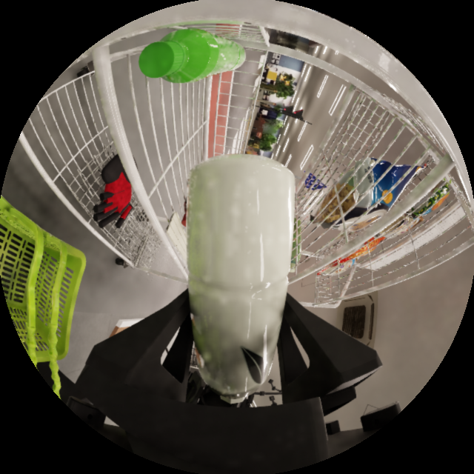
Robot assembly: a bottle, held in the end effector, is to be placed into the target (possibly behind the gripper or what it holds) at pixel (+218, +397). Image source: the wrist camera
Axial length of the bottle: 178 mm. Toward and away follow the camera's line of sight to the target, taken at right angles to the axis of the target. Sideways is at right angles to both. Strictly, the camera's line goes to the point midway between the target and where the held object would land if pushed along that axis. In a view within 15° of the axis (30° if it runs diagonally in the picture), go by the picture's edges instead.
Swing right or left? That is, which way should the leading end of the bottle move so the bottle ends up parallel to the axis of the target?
left

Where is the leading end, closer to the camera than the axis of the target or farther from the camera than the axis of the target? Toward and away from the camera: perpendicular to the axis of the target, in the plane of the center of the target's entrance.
farther

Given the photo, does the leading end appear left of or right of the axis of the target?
right

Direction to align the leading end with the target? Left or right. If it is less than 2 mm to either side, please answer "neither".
left
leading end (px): (233, 392)
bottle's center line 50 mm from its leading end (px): (234, 362)
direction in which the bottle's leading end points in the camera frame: [-0.03, 0.99, 0.13]
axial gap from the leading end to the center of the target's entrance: 5.6 mm
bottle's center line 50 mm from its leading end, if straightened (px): (249, 364)
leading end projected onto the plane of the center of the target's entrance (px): (231, 394)
